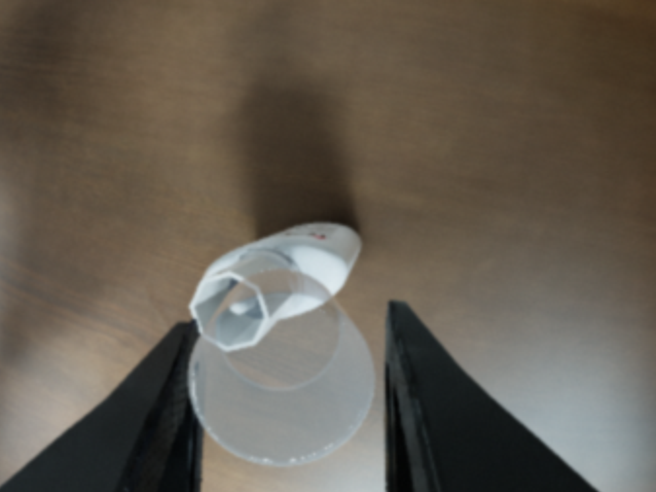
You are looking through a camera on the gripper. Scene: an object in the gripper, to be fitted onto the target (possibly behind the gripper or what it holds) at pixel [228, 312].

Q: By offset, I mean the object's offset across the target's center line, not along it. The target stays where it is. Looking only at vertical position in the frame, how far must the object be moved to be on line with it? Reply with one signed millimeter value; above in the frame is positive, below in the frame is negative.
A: -3.3 mm
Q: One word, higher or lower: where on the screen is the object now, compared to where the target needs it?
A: higher
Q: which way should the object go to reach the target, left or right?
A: left
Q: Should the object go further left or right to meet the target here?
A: left
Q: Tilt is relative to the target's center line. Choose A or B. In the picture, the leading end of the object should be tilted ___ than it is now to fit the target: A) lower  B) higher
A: B
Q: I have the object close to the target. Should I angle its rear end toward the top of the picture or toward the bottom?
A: Bottom
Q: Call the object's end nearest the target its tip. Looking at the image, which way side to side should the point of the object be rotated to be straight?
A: Right
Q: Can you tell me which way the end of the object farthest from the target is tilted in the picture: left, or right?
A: Right
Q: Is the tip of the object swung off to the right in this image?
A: No.
